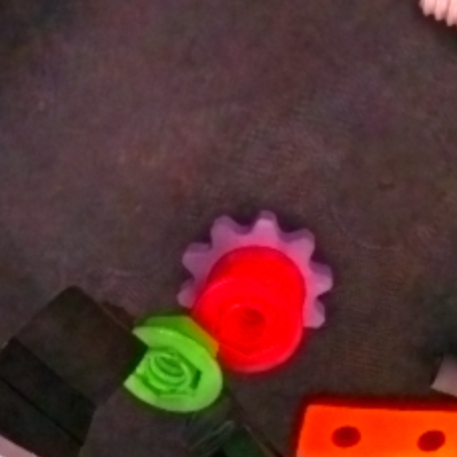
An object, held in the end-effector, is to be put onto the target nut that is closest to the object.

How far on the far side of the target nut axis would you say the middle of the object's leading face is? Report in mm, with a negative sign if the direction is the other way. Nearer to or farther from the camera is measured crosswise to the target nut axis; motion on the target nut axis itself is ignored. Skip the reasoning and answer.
12.1

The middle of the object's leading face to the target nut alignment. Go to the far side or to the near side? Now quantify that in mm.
near side, 12.1 mm

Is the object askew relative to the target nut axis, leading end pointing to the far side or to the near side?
near side

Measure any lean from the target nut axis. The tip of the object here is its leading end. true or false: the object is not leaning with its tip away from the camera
true

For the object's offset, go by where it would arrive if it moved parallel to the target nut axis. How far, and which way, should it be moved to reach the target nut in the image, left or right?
18.1 mm right

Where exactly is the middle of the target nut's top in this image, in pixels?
(245, 326)

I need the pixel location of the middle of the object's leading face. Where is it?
(178, 346)

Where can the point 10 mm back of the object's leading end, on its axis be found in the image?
(167, 367)

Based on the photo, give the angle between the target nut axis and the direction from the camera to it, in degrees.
32°

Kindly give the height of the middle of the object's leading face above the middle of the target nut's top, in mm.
2.5 mm

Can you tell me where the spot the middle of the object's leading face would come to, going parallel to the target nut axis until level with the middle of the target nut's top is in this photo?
(180, 341)

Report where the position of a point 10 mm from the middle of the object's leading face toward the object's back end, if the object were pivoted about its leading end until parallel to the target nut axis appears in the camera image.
(171, 363)
